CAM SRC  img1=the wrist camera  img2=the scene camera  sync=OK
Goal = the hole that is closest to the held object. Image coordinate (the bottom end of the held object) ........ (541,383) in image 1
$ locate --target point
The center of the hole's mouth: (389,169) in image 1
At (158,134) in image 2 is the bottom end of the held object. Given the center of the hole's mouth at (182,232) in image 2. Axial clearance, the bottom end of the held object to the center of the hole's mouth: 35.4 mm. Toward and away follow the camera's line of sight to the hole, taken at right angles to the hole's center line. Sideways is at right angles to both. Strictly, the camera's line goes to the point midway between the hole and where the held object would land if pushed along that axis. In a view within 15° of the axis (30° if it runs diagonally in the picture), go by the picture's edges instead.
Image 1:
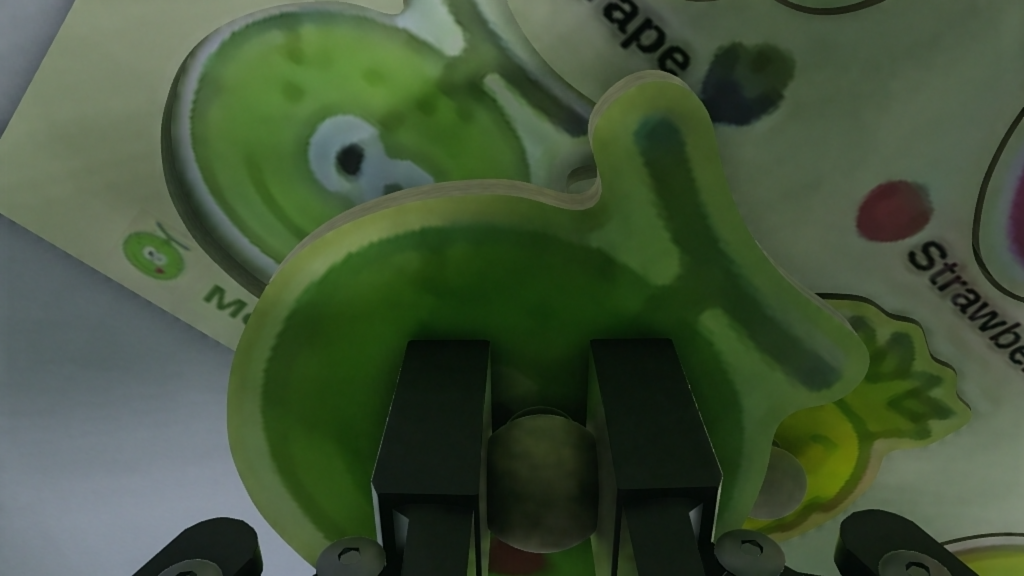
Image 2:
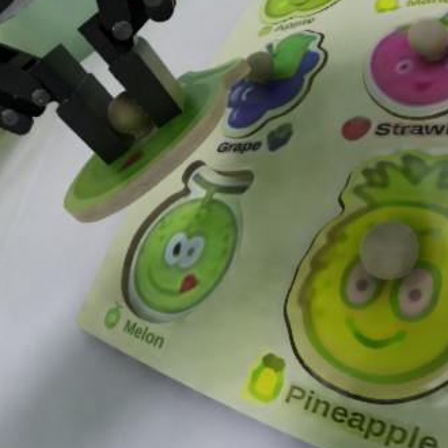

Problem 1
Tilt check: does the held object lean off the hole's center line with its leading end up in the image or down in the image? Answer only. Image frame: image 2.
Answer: Down
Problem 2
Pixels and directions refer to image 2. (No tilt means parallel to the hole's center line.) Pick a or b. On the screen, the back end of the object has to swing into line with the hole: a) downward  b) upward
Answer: a
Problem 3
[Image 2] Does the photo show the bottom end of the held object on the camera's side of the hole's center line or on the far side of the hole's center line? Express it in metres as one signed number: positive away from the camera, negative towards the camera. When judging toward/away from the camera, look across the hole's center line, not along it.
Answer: -0.0114
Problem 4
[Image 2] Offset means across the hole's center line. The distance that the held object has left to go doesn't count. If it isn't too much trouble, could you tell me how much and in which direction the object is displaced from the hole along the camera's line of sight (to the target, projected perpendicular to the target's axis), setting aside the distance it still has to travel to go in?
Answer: 11.4 mm toward the camera
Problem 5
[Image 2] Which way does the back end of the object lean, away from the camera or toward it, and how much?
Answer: Away from the camera, 9 degrees.
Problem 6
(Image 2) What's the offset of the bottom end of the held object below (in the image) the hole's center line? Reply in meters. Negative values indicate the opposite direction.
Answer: -0.0182
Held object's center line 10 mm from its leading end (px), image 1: (544,446)
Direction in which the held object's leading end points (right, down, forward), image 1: [0.00, -0.45, 0.89]
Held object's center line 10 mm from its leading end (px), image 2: (134,107)
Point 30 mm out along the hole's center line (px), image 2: (117,185)
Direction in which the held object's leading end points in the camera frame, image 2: [0.54, 0.61, 0.58]
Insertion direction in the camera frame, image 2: [0.58, 0.42, 0.70]
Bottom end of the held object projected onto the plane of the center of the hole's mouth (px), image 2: (234,202)
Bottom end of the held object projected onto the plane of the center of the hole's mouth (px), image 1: (552,189)
